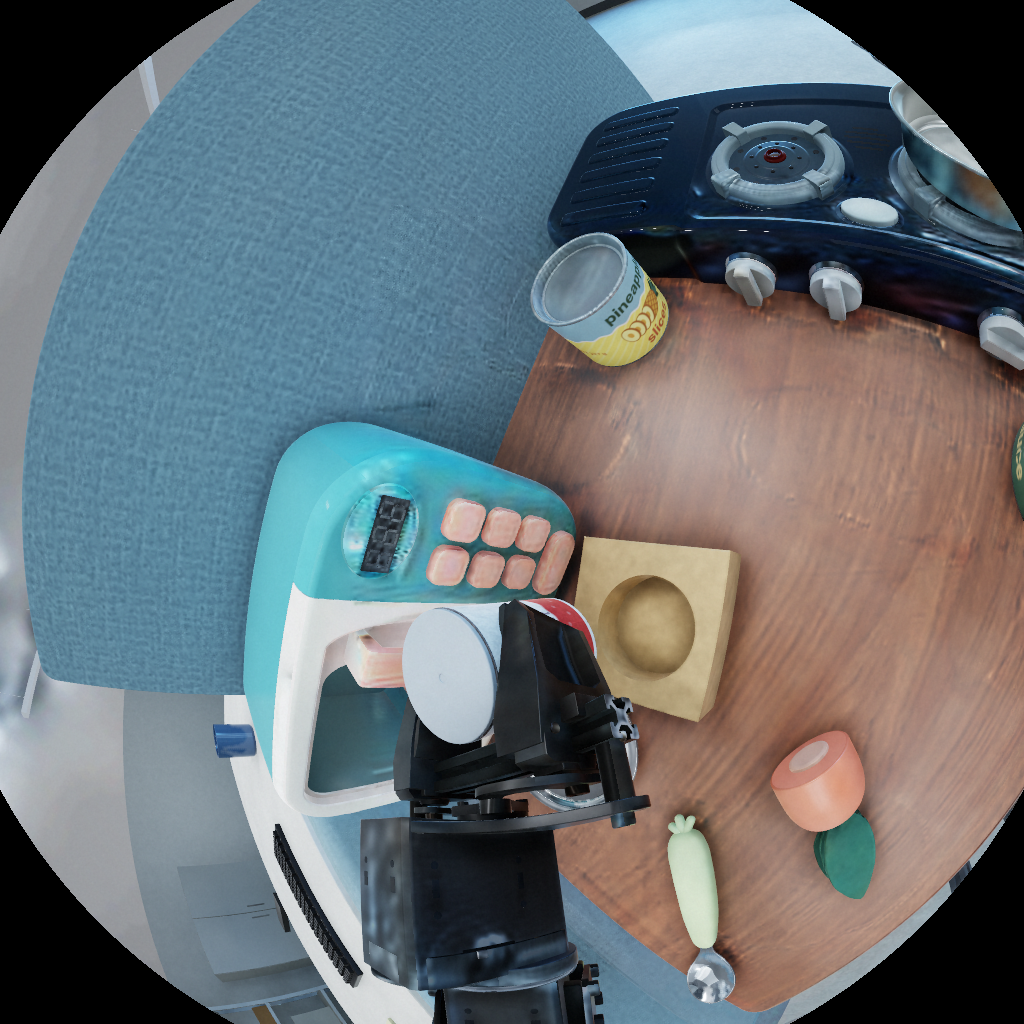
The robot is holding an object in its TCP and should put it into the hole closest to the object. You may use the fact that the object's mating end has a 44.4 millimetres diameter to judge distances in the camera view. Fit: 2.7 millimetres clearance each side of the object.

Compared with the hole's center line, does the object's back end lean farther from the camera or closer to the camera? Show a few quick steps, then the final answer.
If it were straight, the object would be seen about 38° from end-on
It's seen about 37° from end-on
Its back end leans 38 - 37 = 1° closer to the camera, so its leading end points farther from the camera
Final answer: Closer
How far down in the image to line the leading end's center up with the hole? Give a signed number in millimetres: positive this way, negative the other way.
-1.2
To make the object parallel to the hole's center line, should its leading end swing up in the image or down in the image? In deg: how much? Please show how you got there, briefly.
Leading end at [552, 648]
50 mm back along its center line: [464, 672]
If it were straight, that would be at [460, 661]
The difference has a component of 11.3 px down in the image
At about 2.96 px/mm, that's 11.3 / 2.96 = 3.8 mm
Its back end leans asin(3.8 / 50) = 4° that way, so its leading end points up in the image
Final answer: 4° down
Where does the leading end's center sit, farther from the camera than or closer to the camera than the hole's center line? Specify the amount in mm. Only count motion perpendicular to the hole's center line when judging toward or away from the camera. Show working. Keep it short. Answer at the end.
Leading end at [552, 648], hole at [643, 628]
Gap along the axis ≈ 35.2 mm
Pushed straight in, it lands at [595, 641]
Its miss has a component of 49.9 px farther from the camera
Scale that way ≈ 1.85 px/mm
Offset = 49.9 / 1.85 = 27.0 mm
Final answer: 27.0 mm farther
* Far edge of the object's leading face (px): [513, 654]
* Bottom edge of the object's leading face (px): [562, 698]
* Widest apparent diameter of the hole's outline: 107 px
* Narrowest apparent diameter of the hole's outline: 97 px
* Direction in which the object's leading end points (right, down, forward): [0.65, 0.10, 0.75]
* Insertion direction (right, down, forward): [0.68, 0.16, 0.71]
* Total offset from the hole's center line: 27.0 mm
